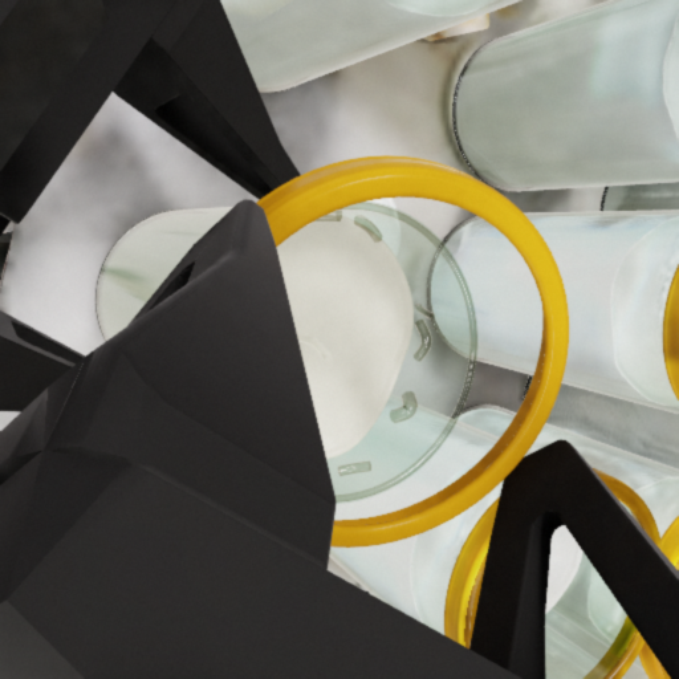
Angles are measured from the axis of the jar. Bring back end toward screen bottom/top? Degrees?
Toward screen top, 14.9°

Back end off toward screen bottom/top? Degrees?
Toward screen bottom, 14.9°

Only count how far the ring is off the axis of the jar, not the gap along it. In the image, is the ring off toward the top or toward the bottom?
Top

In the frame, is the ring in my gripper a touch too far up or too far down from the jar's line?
up

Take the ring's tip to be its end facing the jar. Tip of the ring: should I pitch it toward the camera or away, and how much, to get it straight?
Toward, 3.8°

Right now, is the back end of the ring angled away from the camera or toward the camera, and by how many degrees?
Toward the camera, 3.8 degrees

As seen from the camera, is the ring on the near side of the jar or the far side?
near
